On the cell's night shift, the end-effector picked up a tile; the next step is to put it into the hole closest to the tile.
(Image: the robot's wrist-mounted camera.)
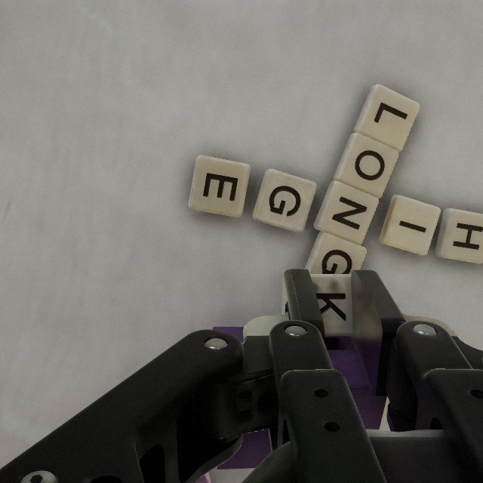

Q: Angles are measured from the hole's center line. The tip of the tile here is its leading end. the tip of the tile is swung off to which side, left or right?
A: right

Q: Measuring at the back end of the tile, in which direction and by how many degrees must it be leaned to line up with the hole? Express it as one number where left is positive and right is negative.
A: -11°

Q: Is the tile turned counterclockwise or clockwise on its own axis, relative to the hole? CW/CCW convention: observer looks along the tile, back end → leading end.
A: Clockwise

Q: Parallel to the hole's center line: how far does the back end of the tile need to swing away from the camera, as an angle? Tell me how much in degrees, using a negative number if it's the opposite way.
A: -26

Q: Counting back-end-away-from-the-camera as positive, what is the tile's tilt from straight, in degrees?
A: 26 degrees
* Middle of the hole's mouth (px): (310, 343)
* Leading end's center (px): (326, 335)
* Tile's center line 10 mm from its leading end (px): (326, 303)
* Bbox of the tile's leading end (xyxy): [295, 335, 359, 336]
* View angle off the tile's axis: 89 degrees
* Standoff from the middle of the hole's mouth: 3.5 mm
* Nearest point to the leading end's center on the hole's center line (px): (311, 333)
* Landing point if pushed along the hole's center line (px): (324, 345)
